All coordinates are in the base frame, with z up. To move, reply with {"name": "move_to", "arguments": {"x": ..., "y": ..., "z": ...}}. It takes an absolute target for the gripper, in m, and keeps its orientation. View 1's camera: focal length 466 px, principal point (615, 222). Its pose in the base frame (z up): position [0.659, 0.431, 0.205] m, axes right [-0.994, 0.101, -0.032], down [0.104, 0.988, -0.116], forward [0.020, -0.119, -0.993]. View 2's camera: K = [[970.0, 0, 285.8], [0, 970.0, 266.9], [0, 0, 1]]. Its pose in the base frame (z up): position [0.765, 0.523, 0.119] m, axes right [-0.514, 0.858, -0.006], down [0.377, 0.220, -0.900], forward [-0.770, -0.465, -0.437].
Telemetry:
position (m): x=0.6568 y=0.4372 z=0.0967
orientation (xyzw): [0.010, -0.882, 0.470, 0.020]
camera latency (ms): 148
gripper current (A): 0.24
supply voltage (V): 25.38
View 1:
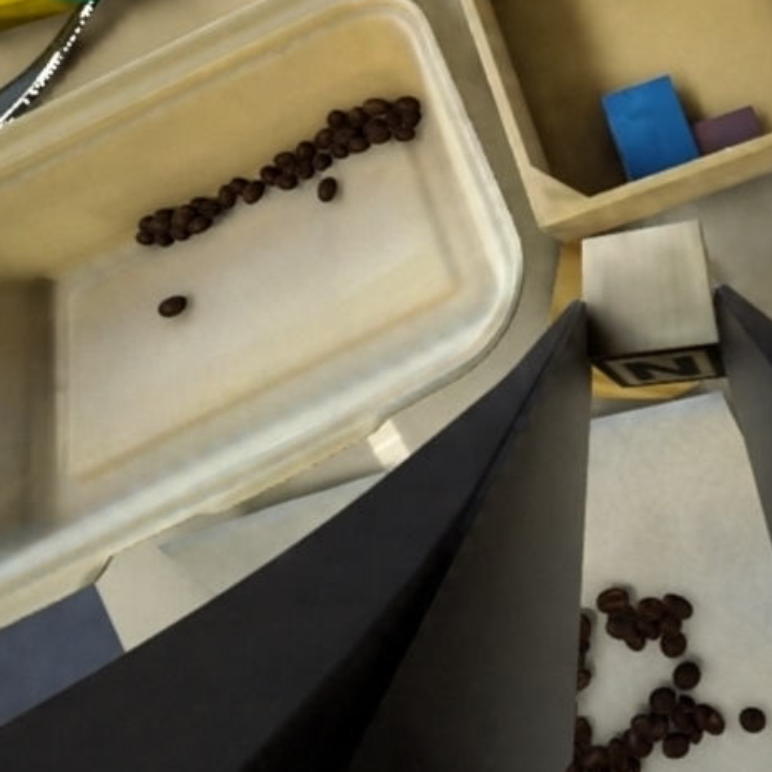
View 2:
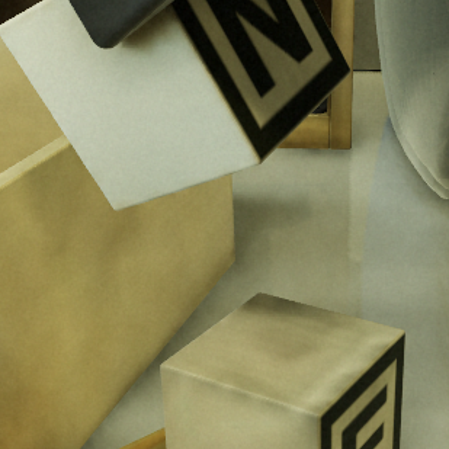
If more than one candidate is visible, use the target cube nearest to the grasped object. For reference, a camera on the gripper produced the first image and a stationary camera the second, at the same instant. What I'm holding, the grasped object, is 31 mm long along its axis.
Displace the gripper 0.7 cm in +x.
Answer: {"name": "move_to", "arguments": {"x": 0.6638, "y": 0.4372, "z": 0.0967}}
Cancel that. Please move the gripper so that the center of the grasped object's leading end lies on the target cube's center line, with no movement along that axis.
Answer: {"name": "move_to", "arguments": {"x": 0.6556, "y": 0.4451, "z": 0.0967}}
